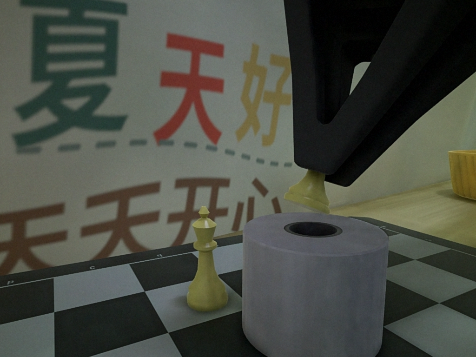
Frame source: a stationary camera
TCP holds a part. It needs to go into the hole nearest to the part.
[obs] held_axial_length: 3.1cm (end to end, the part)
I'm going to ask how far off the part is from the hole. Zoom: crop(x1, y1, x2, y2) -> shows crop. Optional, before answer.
crop(250, 140, 370, 260)
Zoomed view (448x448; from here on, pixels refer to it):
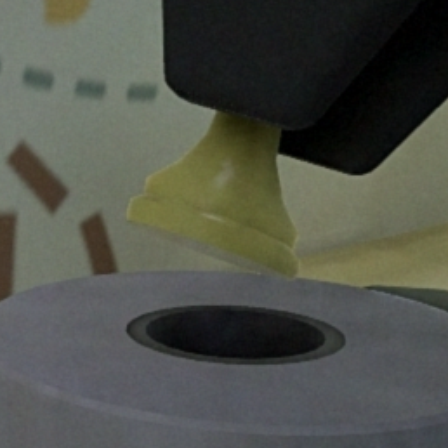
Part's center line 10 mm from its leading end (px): [243, 150]
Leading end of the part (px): [208, 250]
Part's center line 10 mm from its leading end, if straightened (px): [212, 145]

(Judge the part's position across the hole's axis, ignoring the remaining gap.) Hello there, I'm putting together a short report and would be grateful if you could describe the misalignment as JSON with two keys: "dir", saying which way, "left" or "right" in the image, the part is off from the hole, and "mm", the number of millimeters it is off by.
{"dir": "left", "mm": 2.7}
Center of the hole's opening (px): [234, 332]
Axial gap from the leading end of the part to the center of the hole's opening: 9.5 mm

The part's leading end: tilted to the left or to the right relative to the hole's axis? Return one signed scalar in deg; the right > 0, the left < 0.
-17

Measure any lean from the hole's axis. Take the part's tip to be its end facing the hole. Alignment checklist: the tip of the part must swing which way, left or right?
right
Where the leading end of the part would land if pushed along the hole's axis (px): [205, 347]

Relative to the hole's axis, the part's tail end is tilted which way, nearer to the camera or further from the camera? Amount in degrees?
17° further

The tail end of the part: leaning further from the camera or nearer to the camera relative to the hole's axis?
Further
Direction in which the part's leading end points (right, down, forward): [-0.35, 0.93, -0.08]

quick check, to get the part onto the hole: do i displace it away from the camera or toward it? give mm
away from the camera, 5.7 mm

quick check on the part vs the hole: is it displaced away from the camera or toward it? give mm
toward the camera, 5.7 mm
